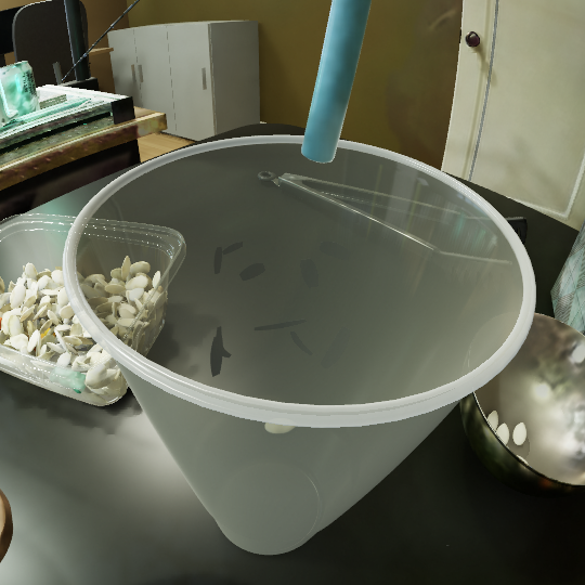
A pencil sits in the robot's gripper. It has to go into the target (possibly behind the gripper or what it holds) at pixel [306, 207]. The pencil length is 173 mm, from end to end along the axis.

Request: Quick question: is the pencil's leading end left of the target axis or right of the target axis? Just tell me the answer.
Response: right
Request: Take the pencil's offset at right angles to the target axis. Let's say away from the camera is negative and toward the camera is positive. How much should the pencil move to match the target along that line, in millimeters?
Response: +3.6 mm
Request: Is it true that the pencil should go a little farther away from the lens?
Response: No
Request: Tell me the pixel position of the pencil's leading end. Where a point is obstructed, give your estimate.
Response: x=316, y=158
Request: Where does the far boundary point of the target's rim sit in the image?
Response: x=311, y=137
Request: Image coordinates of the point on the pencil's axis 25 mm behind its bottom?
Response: x=344, y=36
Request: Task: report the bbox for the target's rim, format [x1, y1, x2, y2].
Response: [75, 137, 527, 401]
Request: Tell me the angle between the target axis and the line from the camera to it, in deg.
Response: 62.1°
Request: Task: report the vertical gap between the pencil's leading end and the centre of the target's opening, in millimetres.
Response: 9.7 mm
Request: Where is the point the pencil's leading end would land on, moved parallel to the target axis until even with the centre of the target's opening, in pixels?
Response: x=313, y=200
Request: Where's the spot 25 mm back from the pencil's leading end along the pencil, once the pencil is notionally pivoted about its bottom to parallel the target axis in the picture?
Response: x=321, y=33
